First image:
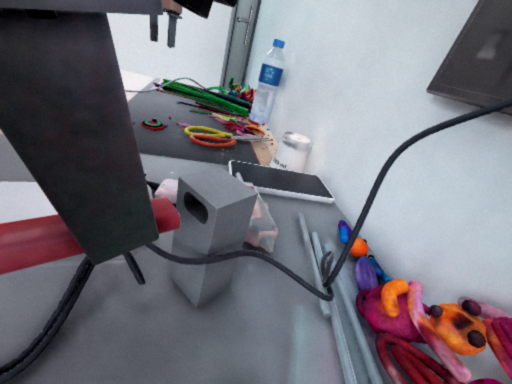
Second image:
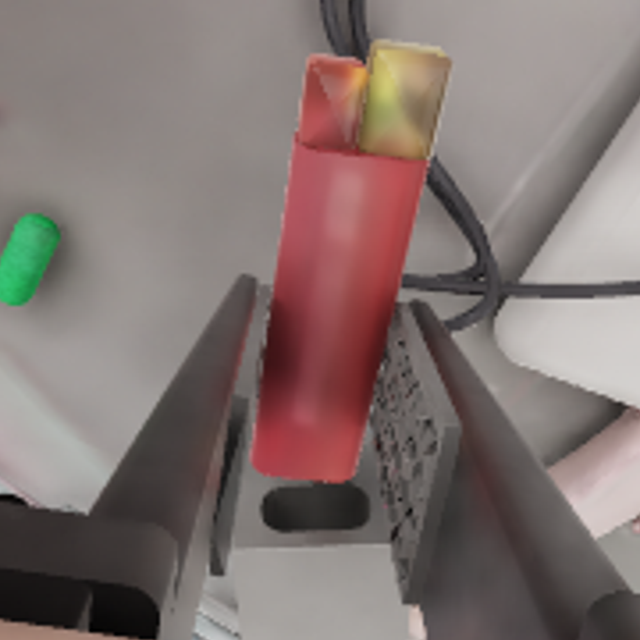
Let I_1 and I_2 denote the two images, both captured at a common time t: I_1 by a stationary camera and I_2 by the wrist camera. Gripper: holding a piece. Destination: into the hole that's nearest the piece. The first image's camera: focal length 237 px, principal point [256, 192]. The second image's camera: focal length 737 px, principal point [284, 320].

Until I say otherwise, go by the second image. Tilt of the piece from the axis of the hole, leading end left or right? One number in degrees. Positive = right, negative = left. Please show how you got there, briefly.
Leading end at [302, 464]
50 mm back along its center line: [345, 235]
If it were straight, that would be at [296, 232]
The difference has a component of 48.7 px right
At about 6.14 px/mm, that's 48.7 / 6.14 = 7.9 mm
Its back end leans asin(7.9 / 50) = 9° that way, so its leading end points left
Answer: -9
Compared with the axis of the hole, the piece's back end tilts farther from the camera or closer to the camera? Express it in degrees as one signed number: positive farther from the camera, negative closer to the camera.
0
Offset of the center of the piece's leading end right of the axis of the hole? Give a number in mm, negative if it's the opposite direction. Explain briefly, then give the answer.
Leading end at [302, 464], hole at [315, 507]
Gap along the axis ≈ 16.8 mm
Pushed straight in, it lands at [304, 524]
Its miss has a component of 11.7 px left
Scale that way ≈ 4.7 px/mm
Offset = 11.7 / 4.7 = 2.5 mm
Answer: -2.5
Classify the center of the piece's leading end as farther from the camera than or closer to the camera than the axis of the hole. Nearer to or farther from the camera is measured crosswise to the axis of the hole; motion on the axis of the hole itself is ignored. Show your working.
The second image: leading end at [302, 464], hole at [315, 507]
The first image: leading end at [172, 212], hole at [195, 207]
Let g be the gap along the axis, d the offset away from the second image's camera, and s the offset to the right in the second image
s ≈ -2.5 mm
In the second image it looks 8.3 mm out along the axis: 0.7 g + 0.71 d + 0.01 s = 8.3
In the first image it looks -1.6 mm across the axis (down is positive): 0.7 d - 0.72 s = -1.6
Solving: g = 16.8 mm, d = -4.9 mm
Answer: Closer
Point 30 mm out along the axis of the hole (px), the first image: [145, 224]
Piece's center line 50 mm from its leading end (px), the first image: [49, 237]
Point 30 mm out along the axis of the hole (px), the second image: [313, 395]
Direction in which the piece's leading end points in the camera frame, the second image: [-0.13, 0.85, 0.51]
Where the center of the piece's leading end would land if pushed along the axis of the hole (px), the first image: [199, 203]
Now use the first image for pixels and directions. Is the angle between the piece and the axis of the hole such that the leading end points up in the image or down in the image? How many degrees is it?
Down, 7°
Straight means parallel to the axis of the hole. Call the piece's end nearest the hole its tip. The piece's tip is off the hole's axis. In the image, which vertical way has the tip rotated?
Down
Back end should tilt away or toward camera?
toward
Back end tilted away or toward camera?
away
